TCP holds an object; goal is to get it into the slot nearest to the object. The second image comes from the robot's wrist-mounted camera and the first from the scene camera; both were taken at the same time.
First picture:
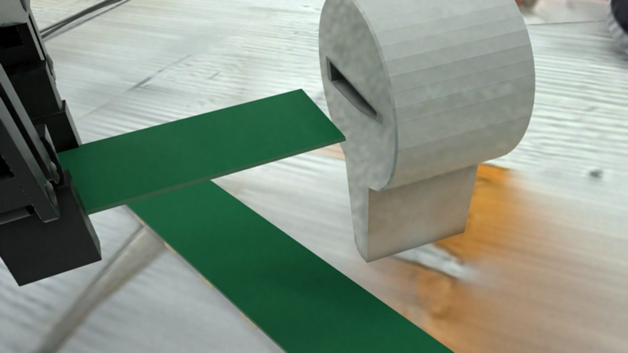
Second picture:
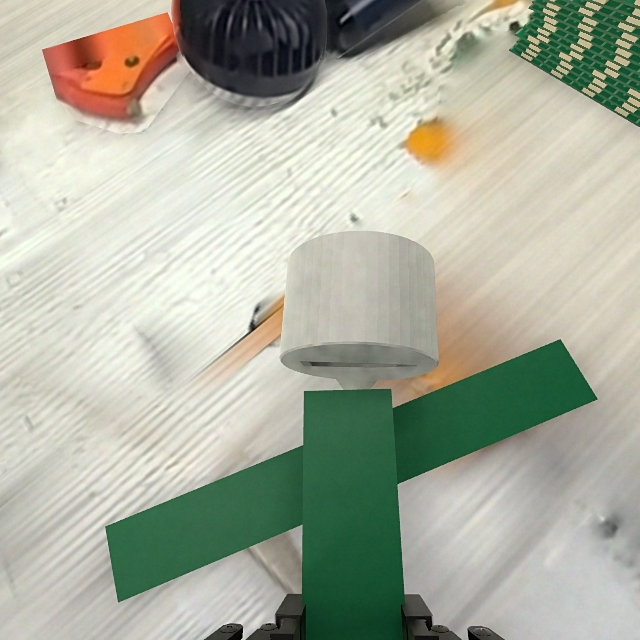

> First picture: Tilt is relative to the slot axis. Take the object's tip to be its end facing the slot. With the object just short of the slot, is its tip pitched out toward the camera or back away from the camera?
Back away from the camera
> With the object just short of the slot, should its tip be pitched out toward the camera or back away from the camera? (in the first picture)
Out toward the camera
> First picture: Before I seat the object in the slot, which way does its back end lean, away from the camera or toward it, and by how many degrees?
Toward the camera, by 3.0 degrees.
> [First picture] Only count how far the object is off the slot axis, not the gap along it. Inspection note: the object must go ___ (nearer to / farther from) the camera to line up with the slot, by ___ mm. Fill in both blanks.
Nearer to, 6.0 mm
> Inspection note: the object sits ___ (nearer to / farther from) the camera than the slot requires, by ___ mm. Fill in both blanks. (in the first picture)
Farther from, 6.0 mm
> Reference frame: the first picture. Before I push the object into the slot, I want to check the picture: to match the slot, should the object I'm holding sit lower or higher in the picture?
higher
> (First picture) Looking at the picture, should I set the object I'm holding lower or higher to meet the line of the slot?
higher
